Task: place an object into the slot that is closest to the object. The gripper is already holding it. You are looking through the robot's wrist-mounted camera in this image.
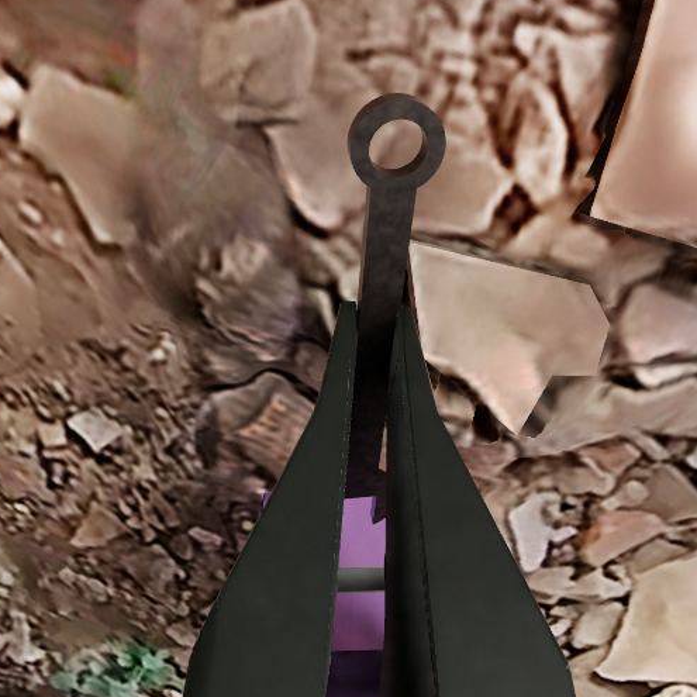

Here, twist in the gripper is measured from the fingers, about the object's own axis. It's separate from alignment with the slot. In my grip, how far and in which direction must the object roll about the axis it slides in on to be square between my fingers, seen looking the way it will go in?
8° clockwise
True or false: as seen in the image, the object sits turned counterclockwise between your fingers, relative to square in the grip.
True
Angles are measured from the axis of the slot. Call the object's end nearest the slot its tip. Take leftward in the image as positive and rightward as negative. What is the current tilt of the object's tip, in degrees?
3°
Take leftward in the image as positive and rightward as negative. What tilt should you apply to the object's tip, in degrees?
-3°
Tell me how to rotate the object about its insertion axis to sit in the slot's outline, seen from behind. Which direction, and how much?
Clockwise, 7 degrees
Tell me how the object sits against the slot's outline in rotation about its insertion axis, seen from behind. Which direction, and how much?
Counterclockwise, 7 degrees
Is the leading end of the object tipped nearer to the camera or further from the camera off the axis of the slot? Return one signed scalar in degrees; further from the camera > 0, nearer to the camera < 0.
13
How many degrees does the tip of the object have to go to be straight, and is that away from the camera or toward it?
13°, toward the camera
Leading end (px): (354, 520)
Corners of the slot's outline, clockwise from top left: (301, 570), (388, 568), (391, 590), (300, 592)
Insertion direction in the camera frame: [-0.03, 0.93, 0.36]
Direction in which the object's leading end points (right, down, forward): [-0.07, 0.82, 0.57]
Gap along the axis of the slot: 22.9 mm
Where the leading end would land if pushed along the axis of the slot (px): (353, 579)
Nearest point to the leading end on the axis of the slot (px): (346, 520)
